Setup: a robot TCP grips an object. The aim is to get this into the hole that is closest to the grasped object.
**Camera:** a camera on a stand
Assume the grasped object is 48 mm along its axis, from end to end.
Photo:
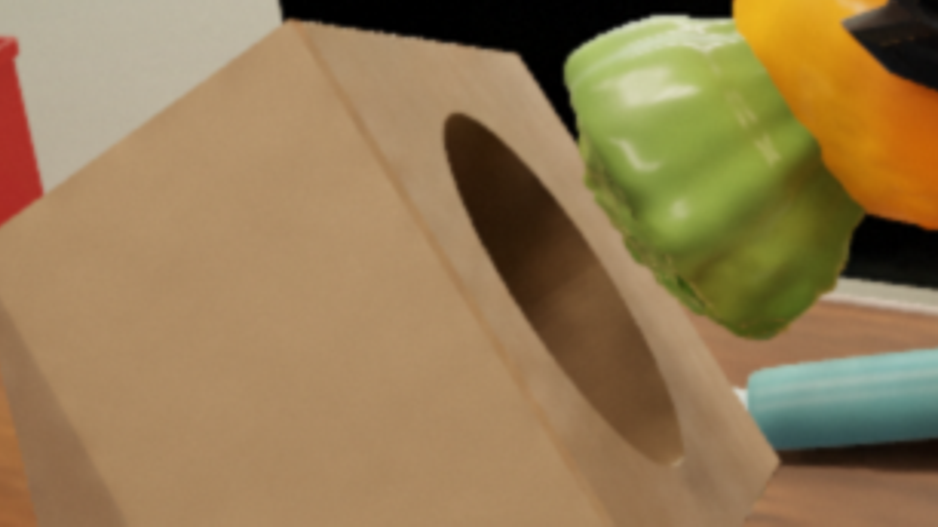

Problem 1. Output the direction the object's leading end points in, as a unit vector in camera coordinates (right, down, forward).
[-0.82, 0.53, 0.21]
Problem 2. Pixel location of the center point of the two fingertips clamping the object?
(928, 21)
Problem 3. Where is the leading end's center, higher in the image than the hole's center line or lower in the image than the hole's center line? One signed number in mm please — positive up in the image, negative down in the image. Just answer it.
2
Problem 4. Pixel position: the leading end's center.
(615, 224)
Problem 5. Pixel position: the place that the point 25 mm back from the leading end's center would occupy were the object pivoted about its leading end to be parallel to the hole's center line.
(842, 76)
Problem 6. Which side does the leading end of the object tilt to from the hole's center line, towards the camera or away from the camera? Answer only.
towards
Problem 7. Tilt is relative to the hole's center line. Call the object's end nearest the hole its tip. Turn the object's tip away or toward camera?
away
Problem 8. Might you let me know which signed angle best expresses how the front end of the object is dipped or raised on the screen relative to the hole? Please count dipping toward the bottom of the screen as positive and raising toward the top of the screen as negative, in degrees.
-2°
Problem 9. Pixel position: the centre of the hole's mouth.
(566, 285)
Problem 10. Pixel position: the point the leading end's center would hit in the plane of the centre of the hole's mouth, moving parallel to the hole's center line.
(561, 259)
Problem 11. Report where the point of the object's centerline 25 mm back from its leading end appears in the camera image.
(846, 83)
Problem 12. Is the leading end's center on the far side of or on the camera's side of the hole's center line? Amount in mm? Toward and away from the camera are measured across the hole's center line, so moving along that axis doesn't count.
far side, 4 mm
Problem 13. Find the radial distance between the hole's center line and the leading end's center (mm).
5 mm
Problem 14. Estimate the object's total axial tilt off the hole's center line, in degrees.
2 degrees
